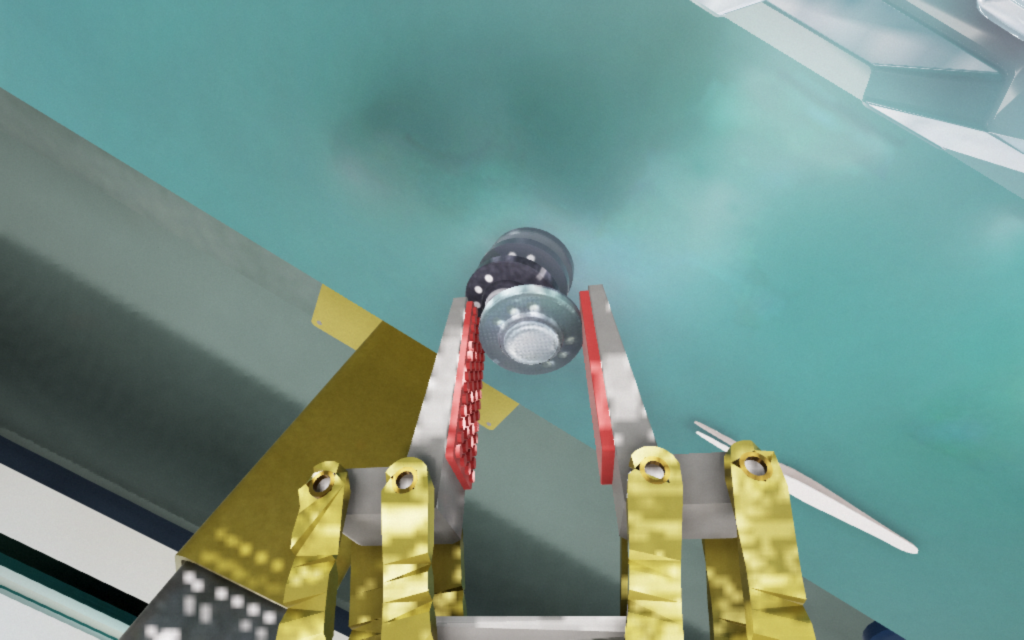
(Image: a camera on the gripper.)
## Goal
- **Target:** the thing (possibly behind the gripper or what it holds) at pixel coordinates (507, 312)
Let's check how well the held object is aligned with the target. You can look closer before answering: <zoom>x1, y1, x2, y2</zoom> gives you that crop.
<zoom>450, 240, 630, 420</zoom>
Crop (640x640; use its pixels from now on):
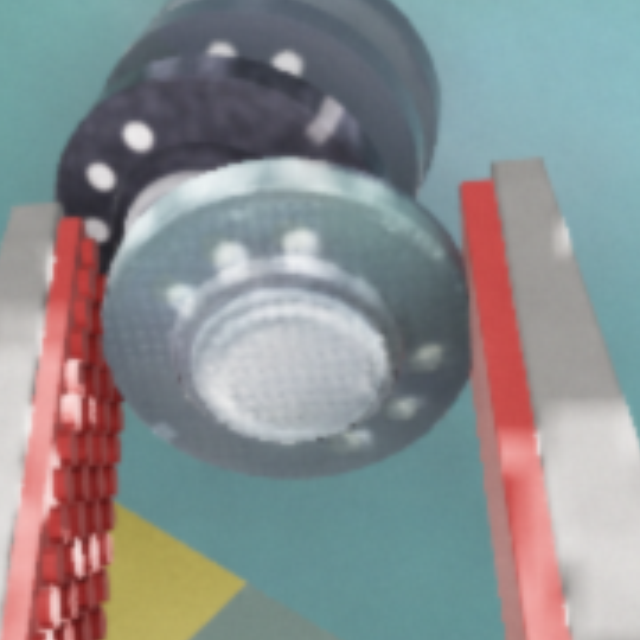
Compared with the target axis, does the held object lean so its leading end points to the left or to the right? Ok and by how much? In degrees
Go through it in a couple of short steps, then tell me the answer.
Leading end at [288, 312]
10 mm back along its center line: [286, 377]
If it were straight, that would be at [264, 375]
The difference has a component of 20.4 px to the right
At about 10.71 px/mm, that's 20.4 / 10.71 = 1.9 mm
Its tail end leans asin(1.9 / 10) = 11° that way, so its leading end points to the left
So: Left, 11°
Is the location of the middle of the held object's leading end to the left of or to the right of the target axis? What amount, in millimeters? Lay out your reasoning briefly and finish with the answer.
Leading end at [288, 312], target at [205, 257]
Gap along the axis ≈ 3.9 mm
Pushed straight on, it lands at [296, 289]
Its miss has a component of 96.9 px to the right
Scale that way ≈ 9.87 px/mm
Offset = 96.9 / 9.87 = 9.8 mm
So: Right, 9.8 mm
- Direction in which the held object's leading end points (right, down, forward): [0.06, -0.59, 0.80]
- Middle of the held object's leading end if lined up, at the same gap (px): [194, 279]
